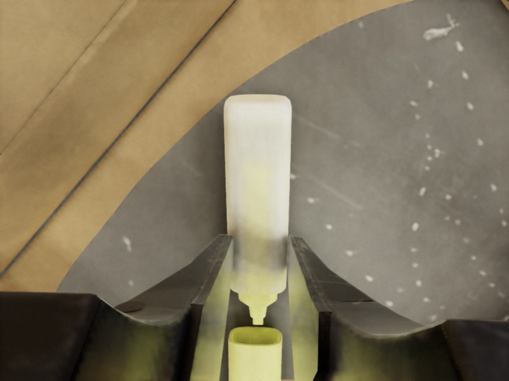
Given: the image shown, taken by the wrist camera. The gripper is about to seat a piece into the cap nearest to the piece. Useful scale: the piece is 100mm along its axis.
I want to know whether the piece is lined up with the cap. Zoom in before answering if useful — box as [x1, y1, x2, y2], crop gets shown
[210, 230, 350, 370]
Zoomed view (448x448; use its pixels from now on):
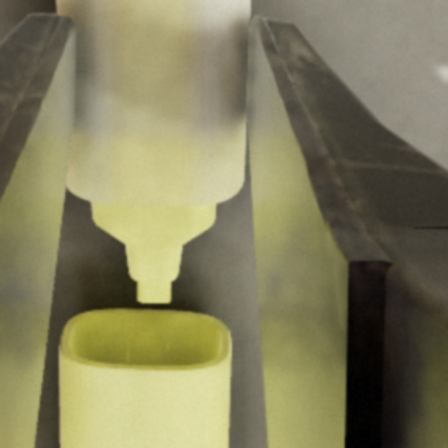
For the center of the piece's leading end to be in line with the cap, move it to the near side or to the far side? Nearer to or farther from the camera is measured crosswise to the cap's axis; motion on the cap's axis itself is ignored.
near side
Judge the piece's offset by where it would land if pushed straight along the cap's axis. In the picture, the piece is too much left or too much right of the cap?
Too much right
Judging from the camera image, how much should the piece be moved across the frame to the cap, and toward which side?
1 mm toward the left
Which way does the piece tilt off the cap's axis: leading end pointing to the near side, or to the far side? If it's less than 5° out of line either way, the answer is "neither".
far side
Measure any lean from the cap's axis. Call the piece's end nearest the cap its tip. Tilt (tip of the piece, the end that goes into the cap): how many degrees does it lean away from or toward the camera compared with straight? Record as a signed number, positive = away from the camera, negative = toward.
16°
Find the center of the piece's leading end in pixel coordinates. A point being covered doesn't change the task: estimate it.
[154, 300]
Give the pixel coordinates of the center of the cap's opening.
[145, 338]
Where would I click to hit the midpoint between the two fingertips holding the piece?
[155, 7]
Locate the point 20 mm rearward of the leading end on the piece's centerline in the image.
[154, 185]
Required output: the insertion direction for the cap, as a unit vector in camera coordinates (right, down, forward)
[-0.01, 0.99, 0.16]
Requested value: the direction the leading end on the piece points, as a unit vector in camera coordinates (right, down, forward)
[0.00, 0.91, 0.42]
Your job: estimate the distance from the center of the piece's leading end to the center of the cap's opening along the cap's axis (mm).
5
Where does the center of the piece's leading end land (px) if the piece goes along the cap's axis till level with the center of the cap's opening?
[153, 334]
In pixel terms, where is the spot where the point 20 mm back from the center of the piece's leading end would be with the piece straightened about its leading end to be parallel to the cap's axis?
[155, 163]
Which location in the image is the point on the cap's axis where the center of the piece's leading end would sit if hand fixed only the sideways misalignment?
[146, 303]
